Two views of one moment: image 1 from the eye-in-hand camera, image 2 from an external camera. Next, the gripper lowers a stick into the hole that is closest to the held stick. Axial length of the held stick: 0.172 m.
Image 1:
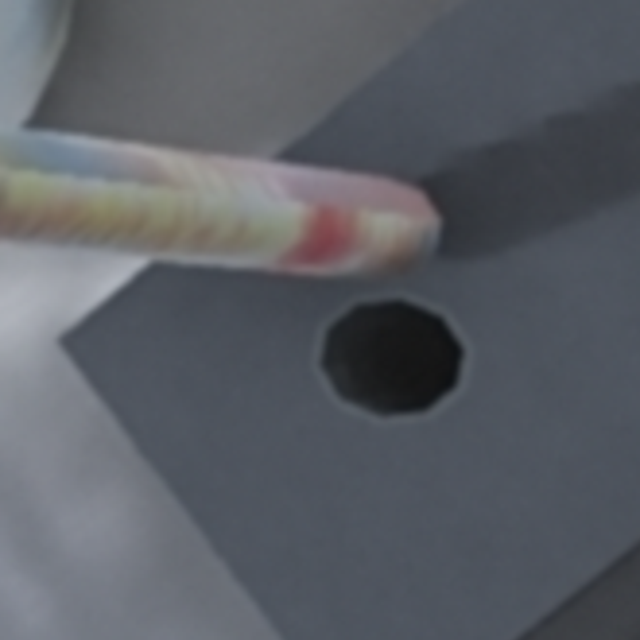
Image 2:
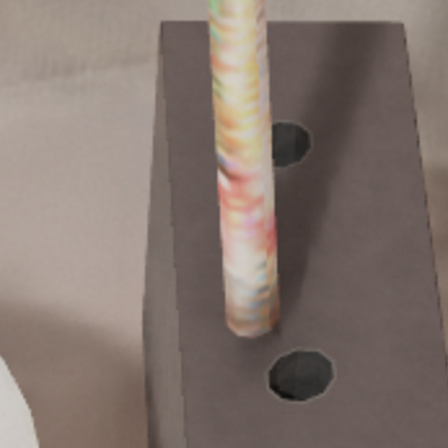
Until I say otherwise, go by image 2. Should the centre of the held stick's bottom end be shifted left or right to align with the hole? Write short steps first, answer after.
Leading end at (253, 320), hole at (300, 375)
Gap along the axis ≈ 2.8 mm
Pushed straight in, it lands at (251, 341)
Its miss has a component of 52.6 px left
Scale that way ≈ 11.39 px/mm
Offset = 52.6 / 11.39 = 4.6 mm
=> Right
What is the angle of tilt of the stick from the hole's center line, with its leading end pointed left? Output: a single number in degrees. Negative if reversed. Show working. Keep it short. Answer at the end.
Leading end at (253, 320)
30 mm back along its center line: (241, 94)
If it were straight, that would be at (274, 74)
The difference has a component of 30.8 px left
At about 12.09 px/mm, that's 30.8 / 12.09 = 2.5 mm
Its tail end leans asin(2.5 / 30) = 5° that way, so its leading end points right
=> -5
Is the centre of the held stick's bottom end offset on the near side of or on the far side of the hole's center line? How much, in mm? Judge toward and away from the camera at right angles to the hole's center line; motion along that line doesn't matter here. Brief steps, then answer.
Image 2: leading end at (253, 320), hole at (300, 375)
Image 1: leading end at (385, 229), hole at (391, 357)
Let g be the gap along the axis, d the offset away from image 2's camera, and s the offset to the right in image 2
s ≈ -4.6 mm
In image 2 it looks 4.4 mm out along the axis: 0.68 g + 0.73 d + 0.01 s = 4.4
In image 1 it looks -0.2 mm out along the axis: 0.25 g - 0.86 d - 0.44 s = -0.2
Solving: g = 2.9 mm, d = 3.4 mm
=> Far side, 3.4 mm
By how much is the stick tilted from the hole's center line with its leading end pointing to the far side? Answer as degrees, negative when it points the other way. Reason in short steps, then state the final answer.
Leading end at (253, 320)
30 mm back along its center line: (241, 94)
If it were straight, that would be at (274, 74)
The difference has a component of 21.0 px to the near side
At about 8.14 px/mm, that's 21.0 / 8.14 = 2.6 mm
Its tail end leans asin(2.6 / 30) = 5° that way, so its leading end points to the far side
=> 5
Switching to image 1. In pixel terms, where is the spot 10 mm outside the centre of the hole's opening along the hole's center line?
(332, 360)
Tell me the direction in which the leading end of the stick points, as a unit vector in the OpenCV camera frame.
[0.53, 0.17, 0.83]
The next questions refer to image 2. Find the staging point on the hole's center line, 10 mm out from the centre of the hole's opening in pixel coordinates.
(308, 297)
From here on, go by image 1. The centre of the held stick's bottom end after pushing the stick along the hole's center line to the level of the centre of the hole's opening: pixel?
(401, 229)
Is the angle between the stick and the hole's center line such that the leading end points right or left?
Right
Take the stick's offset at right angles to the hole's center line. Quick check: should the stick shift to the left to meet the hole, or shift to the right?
It should shift to the left.
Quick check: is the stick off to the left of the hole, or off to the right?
It's off to the right.
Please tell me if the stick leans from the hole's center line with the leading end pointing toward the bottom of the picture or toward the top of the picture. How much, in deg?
Down, 2 degrees
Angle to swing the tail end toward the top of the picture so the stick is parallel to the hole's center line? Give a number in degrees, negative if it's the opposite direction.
-2
